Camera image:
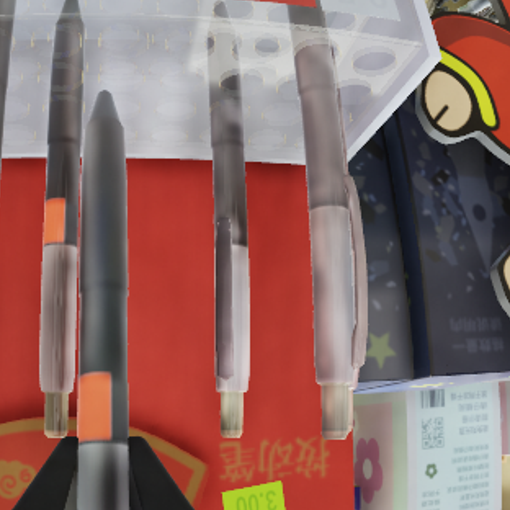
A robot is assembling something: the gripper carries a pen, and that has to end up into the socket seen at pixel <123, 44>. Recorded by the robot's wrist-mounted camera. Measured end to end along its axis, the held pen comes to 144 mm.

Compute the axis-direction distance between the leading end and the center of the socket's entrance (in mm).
9.3 mm
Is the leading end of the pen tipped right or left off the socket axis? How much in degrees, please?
0°
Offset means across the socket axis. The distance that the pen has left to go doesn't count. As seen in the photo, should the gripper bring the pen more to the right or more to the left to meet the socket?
It should bring it more to the right.
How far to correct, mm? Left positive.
-5.0 mm
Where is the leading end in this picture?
(104, 92)
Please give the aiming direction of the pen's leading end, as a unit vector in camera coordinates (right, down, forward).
[0.00, -0.91, 0.40]
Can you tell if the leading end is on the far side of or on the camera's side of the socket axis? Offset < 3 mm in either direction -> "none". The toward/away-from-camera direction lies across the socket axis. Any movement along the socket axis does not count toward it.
Far side
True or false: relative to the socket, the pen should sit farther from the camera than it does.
False
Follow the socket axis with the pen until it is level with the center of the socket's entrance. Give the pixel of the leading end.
(104, 64)
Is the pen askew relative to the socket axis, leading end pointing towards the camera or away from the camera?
Away
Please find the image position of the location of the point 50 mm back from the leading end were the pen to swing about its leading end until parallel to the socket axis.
(103, 277)
